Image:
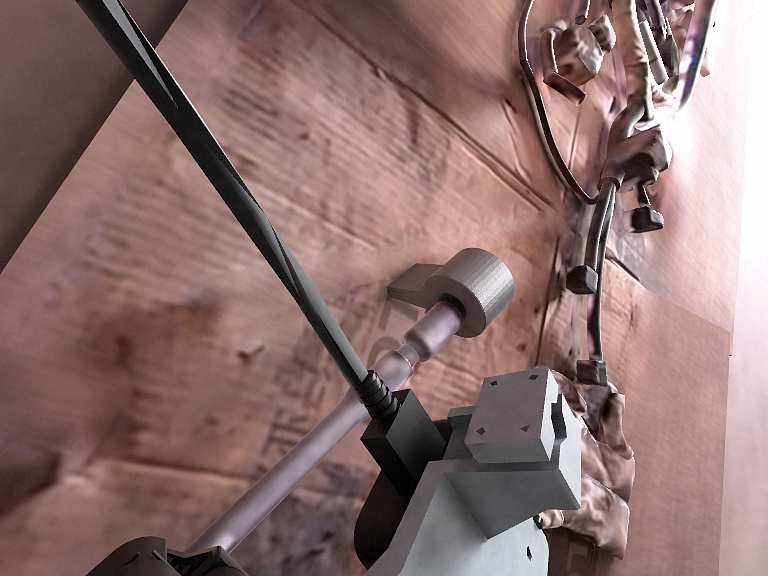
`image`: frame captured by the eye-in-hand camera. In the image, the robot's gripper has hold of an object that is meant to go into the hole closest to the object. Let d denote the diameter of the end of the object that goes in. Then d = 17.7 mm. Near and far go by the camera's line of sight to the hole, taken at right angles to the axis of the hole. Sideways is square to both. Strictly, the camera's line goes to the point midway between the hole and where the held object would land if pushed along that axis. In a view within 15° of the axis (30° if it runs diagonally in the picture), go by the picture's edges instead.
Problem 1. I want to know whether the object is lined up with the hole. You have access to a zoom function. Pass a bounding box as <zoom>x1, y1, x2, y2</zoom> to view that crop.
<zoom>370, 240, 510, 380</zoom>
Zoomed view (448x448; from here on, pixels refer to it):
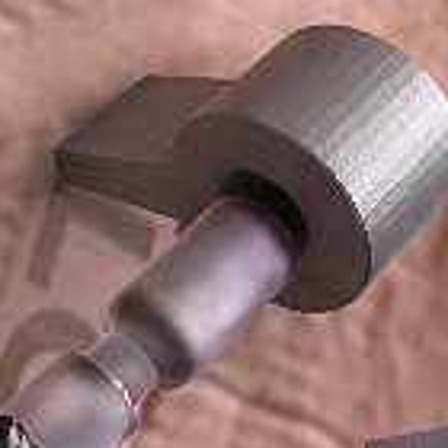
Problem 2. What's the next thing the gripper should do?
Swing the object's tail end 5 degrees closer to the camera, pivoting on its leading end. Move the object 2 mm up in the image. Then guide it straight in.
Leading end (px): (257, 235)
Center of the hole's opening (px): (261, 216)
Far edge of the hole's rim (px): (238, 239)
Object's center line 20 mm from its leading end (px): (180, 310)
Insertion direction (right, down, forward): [0.67, -0.53, 0.51]
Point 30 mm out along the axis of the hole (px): (150, 324)
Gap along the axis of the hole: 4 mm
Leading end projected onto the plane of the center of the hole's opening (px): (269, 224)
